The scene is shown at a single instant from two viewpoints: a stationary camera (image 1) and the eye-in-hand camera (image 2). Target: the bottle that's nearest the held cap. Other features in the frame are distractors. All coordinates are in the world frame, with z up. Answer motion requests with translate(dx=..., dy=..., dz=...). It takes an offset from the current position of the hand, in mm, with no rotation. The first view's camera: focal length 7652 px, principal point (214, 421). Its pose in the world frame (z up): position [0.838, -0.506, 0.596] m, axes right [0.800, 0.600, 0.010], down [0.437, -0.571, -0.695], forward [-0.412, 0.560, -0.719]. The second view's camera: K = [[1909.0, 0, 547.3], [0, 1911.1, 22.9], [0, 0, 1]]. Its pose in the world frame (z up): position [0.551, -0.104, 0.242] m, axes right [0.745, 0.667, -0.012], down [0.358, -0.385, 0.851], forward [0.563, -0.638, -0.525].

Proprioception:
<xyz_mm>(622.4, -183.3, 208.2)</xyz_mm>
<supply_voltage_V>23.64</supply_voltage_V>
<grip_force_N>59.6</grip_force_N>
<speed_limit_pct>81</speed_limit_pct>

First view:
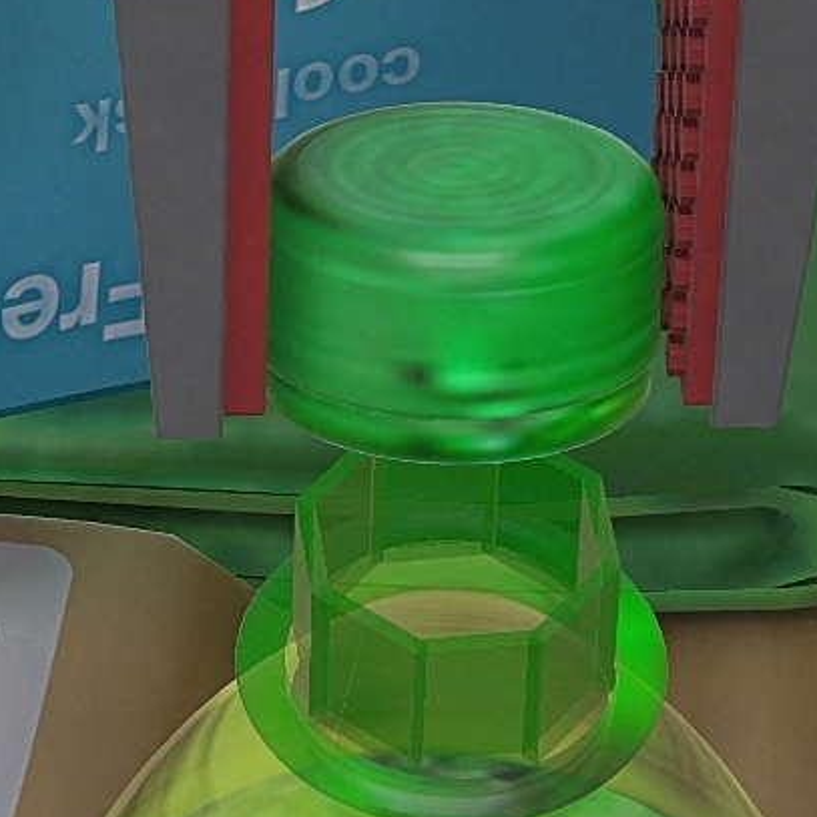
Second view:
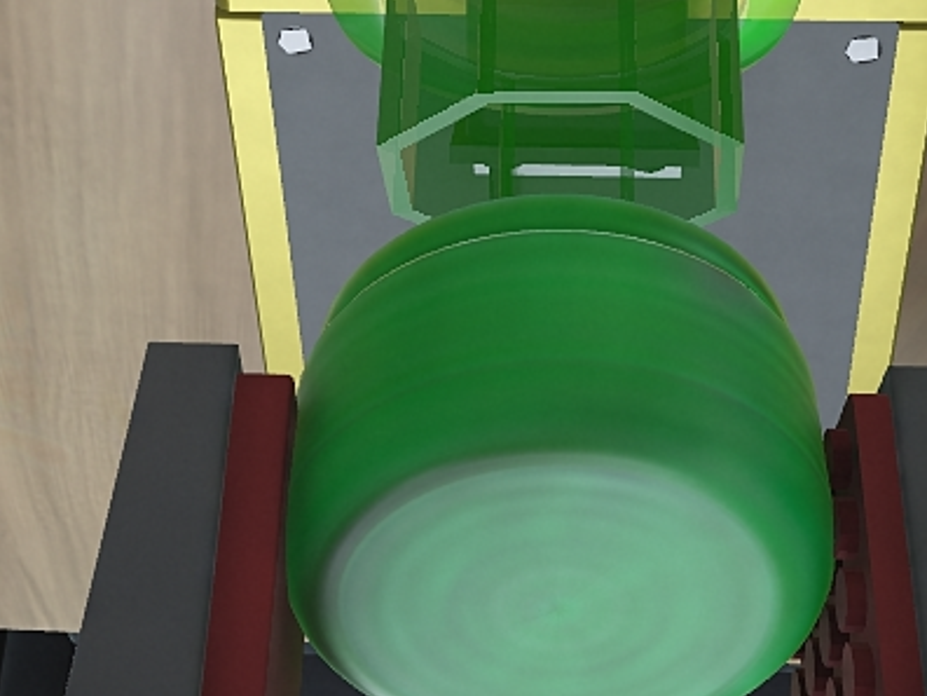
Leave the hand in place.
translate(dx=0.0, dy=0.0, dz=0.0)

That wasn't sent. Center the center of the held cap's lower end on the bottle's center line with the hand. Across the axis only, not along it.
translate(dx=1.7, dy=-1.5, dz=0.0)
